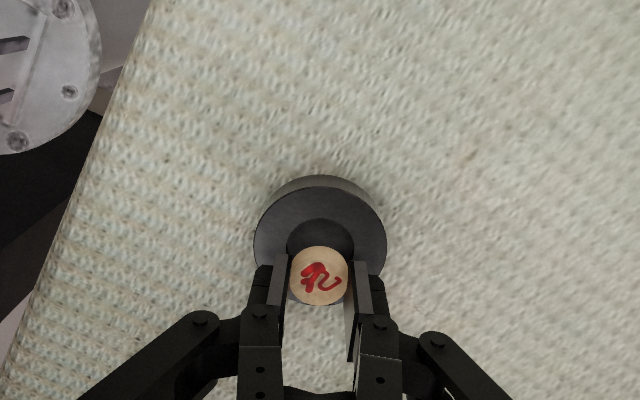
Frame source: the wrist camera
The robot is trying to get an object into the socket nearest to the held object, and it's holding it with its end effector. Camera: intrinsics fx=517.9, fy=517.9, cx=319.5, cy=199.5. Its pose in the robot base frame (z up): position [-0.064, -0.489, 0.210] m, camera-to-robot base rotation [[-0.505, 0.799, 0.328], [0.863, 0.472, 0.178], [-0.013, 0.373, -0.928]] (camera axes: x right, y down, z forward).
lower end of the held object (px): [319, 268]
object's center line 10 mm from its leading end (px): [318, 282]
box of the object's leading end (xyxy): [290, 244, 347, 291]
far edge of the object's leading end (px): [318, 291]
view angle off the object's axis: 36 deg
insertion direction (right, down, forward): [0.01, -0.37, 0.93]
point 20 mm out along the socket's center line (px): [319, 273]
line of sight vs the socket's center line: 27 deg
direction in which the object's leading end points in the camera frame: [0.01, -0.47, 0.88]
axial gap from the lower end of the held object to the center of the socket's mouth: 3.4 mm
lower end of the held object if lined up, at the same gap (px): [320, 253]
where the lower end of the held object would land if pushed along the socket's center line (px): [319, 264]
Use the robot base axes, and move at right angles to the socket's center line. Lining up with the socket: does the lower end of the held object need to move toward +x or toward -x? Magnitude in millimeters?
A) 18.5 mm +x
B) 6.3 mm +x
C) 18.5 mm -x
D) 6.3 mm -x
D
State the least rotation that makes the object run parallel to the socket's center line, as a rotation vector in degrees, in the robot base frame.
[3, -5, 0]
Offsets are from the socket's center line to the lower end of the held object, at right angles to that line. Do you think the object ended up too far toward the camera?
No
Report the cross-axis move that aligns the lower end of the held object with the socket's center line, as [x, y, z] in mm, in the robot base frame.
[-6.3, -3.2, 0.0]
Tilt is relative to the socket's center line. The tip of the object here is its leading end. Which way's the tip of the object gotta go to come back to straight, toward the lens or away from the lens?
Away
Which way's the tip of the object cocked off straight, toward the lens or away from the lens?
Toward
